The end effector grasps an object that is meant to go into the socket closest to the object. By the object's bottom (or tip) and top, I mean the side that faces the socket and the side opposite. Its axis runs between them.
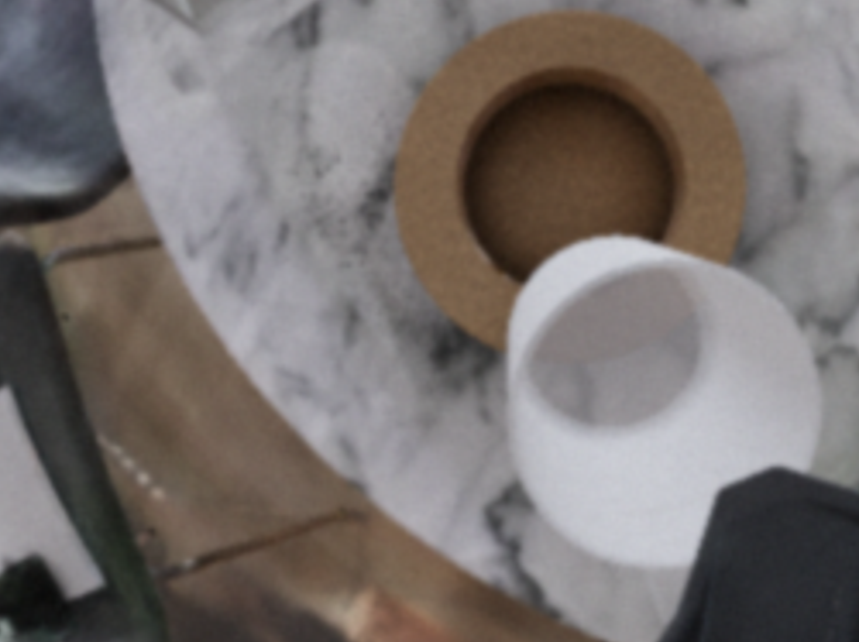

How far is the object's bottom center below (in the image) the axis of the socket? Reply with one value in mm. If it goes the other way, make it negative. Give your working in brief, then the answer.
Bottom at (614, 341), socket at (571, 179)
Gap along the axis ≈ 3.3 mm
Pushed straight in, it lands at (612, 339)
Its miss has a component of 161.2 px toward the bottom of the picture
Scale that way ≈ 4.73 px/mm
Offset = 161.2 / 4.73 = 34.1 mm
Final answer: 34.1

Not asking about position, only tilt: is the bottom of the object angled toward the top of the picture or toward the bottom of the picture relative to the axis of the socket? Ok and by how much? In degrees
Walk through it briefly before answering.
Bottom at (614, 341)
30 mm back along its center line: (644, 386)
If it were straight, that would be at (632, 363)
The difference has a component of 24.1 px toward the bottom of the picture
At about 6.06 px/mm, that's 24.1 / 6.06 = 4.0 mm
Its top leans asin(4.0 / 30) = 8° that way, so its bottom points toward the top of the picture
Final answer: Up, 8°

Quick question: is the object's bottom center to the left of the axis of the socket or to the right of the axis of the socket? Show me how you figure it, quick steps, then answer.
Bottom at (614, 341), socket at (571, 179)
Gap along the axis ≈ 3.3 mm
Pushed straight in, it lands at (612, 339)
Its miss has a component of 41.5 px right
Scale that way ≈ 4.66 px/mm
Offset = 41.5 / 4.66 = 8.9 mm
Final answer: Right
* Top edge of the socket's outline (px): (577, 66)
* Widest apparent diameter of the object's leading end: 203 px
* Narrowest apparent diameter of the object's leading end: 197 px
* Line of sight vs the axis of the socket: 8°
